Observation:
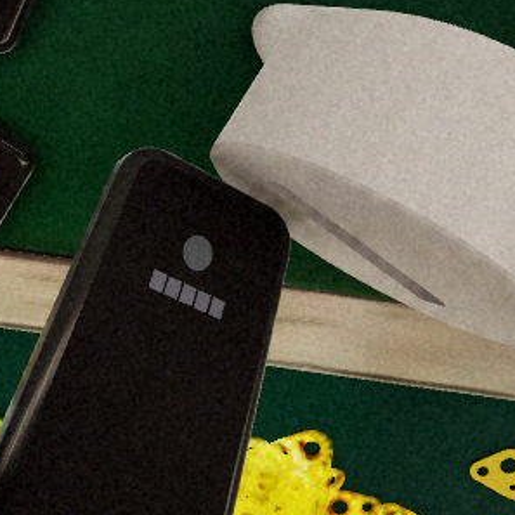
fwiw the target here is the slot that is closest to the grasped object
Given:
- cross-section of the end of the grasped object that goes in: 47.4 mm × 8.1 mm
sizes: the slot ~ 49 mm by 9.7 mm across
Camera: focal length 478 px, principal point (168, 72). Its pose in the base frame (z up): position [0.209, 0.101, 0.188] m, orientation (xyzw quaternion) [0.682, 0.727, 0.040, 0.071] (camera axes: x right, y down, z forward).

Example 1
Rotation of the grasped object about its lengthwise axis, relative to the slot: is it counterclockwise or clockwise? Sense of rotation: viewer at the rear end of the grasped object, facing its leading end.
Clockwise

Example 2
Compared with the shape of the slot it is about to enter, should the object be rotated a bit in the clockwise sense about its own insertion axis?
No

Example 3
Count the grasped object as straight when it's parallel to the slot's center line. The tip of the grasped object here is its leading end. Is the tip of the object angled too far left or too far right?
Too far left

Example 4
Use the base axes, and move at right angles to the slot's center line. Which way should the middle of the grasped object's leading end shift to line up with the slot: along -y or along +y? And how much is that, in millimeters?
+y, 29.6 mm

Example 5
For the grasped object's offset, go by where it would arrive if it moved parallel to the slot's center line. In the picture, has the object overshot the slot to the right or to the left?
It has overshot to the left.

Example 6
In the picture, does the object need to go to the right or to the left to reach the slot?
It needs to go to the right.

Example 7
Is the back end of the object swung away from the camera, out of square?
No

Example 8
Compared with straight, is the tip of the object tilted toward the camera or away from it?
The tip is tilted 7.0° away from the camera.

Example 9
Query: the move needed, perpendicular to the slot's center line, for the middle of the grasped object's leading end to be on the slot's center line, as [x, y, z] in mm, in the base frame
[13.1, 29.6, 9.9]

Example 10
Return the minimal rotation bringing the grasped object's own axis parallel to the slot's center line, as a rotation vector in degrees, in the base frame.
[11, 7, -9]

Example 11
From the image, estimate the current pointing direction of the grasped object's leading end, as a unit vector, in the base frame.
[-0.74, 0.26, -0.62]
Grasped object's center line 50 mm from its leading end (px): (139, 417)
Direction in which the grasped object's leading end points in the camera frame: [0.34, -0.80, 0.49]
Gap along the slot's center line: 4.7 mm
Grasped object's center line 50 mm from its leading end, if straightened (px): (91, 380)
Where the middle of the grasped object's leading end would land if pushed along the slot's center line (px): (224, 163)
